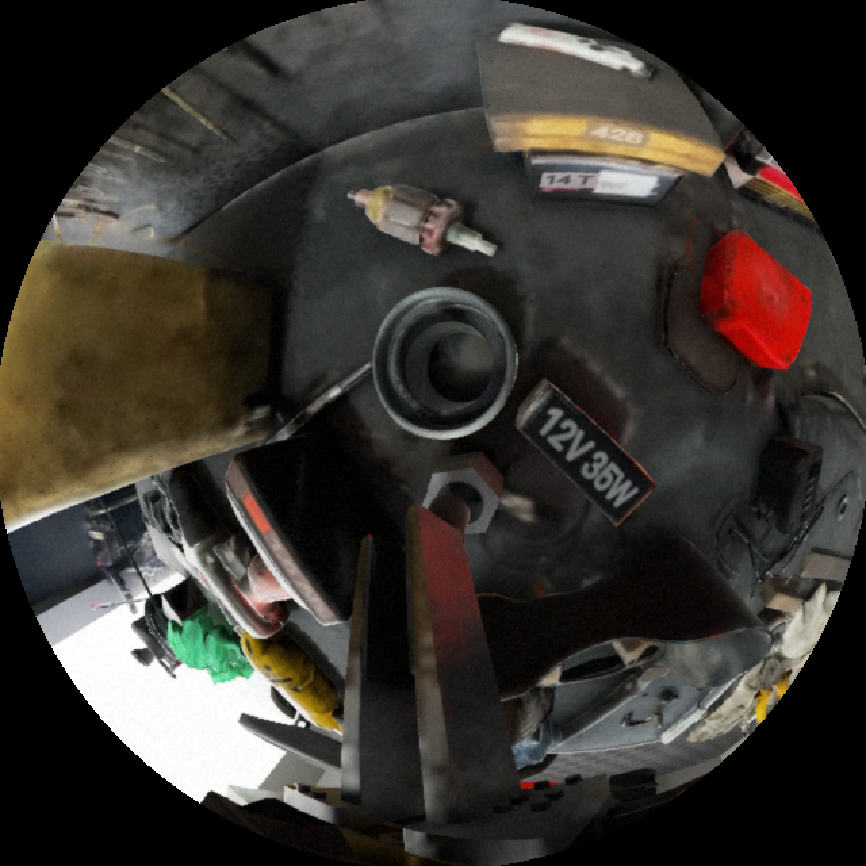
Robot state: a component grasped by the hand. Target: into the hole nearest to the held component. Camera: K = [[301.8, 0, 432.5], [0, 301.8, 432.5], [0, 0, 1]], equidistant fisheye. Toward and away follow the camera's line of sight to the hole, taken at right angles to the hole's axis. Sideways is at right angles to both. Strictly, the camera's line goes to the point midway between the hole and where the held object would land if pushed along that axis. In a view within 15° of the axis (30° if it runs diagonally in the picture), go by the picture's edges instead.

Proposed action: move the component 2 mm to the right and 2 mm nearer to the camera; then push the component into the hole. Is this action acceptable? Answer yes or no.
No. Tilt the component's rear end 4.3° to the left and 3.8° nearer to the camera, pivoting on its leading end. Then make that move, and slide it straight in.
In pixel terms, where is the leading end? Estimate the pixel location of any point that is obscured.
(449, 512)
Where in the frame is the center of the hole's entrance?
(459, 503)
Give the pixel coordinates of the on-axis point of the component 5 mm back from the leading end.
(446, 518)
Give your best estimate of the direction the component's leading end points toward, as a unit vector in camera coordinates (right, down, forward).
[0.24, -0.27, 0.93]
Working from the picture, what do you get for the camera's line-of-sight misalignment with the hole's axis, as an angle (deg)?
26.4
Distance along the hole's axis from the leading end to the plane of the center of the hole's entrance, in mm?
10 mm
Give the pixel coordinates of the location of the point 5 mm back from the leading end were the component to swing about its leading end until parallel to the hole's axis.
(446, 517)
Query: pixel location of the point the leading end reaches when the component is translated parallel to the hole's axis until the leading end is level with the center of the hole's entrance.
(453, 504)
